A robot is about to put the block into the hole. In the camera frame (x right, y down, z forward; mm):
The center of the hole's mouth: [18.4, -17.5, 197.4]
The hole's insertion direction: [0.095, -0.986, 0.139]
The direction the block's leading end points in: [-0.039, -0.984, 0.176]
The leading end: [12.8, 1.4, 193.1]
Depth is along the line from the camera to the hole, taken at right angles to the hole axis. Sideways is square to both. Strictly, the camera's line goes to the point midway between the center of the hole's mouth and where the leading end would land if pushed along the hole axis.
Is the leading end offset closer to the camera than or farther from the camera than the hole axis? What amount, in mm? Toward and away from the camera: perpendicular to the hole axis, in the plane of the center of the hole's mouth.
1.9 mm closer

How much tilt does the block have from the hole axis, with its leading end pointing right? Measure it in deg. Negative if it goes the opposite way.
-8

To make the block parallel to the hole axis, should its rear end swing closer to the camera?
no

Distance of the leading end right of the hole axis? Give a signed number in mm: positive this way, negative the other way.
-3.7
